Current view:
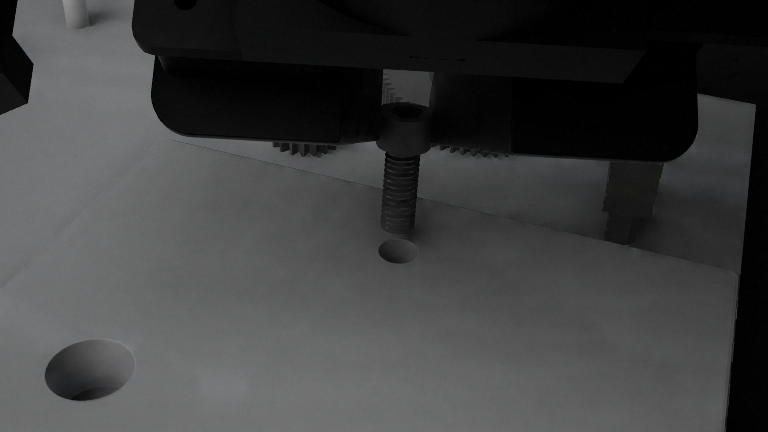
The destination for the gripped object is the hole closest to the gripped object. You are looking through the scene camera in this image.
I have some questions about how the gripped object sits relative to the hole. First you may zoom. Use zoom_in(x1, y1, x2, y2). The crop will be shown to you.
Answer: zoom_in(290, 60, 530, 300)
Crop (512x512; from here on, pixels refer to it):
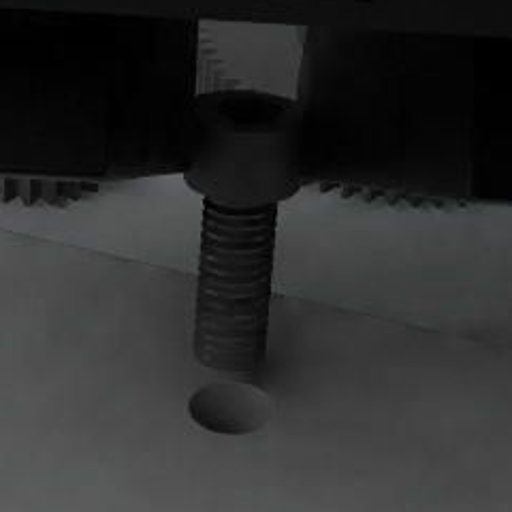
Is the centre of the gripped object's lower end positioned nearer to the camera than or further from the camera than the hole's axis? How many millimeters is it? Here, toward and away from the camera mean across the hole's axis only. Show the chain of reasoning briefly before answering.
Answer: Bottom at (228, 354), hole at (231, 406)
Gap along the axis ≈ 4.5 mm
Pushed straight in, it lands at (226, 387)
Its miss has a component of 19.0 px further from the camera
Scale that way ≈ 5.61 px/mm
Offset = 19.0 / 5.61 = 3.4 mm
So: further, 3.4 mm
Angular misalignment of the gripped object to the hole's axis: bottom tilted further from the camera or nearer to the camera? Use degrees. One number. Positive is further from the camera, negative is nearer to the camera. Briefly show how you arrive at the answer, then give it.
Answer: If it were straight, the gripped object would be seen about 54° from end-on
It's seen about 62° from end-on
Its tail end leans 62 - 54 = 8° further from the camera, so its bottom points nearer to the camera
So: -8
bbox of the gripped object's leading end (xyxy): [192, 337, 265, 371]
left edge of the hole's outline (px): (189, 404)
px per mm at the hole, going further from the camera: 5.7
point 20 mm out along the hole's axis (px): (240, 252)
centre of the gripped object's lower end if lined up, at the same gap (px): (233, 373)
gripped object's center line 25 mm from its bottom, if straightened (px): (240, 155)
